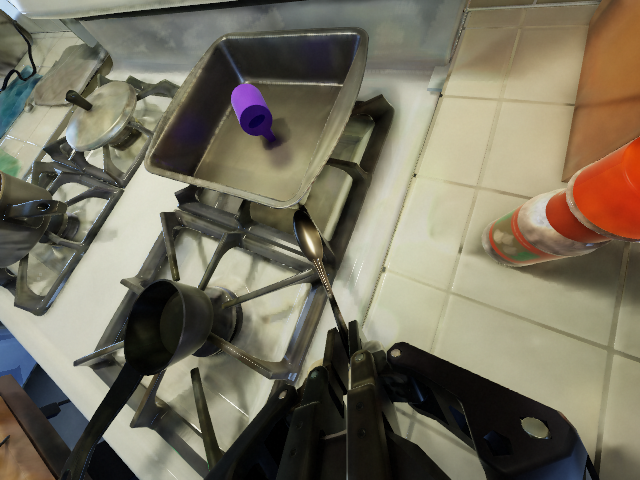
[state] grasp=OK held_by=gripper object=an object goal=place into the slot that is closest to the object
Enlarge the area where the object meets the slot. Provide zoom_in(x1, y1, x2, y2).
zoom_in(180, 90, 410, 320)
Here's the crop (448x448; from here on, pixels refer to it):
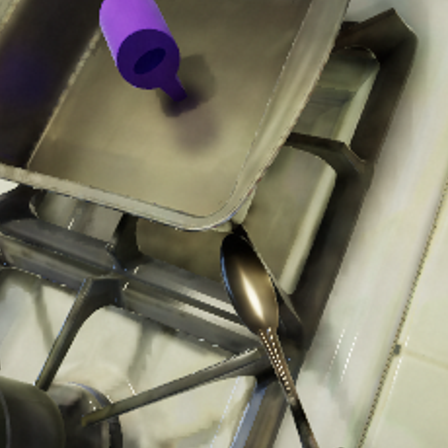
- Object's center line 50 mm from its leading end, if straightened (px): x=267, y=320
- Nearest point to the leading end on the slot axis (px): x=223, y=224
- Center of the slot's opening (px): x=149, y=61
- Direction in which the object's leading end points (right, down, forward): [-0.36, -0.84, 0.40]
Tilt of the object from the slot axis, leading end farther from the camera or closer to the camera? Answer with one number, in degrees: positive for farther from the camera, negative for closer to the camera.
3.8
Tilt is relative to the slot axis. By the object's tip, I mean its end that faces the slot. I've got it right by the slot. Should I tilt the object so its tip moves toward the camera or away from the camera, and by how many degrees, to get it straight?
Tip toward the camera, 3.8°
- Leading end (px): x=227, y=234
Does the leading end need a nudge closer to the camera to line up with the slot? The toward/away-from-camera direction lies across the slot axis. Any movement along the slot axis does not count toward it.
Yes
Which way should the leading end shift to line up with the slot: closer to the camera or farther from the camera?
Closer
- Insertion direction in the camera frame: [-0.40, -0.85, 0.34]
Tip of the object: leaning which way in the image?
Right
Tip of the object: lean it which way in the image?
Left
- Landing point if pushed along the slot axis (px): x=156, y=77
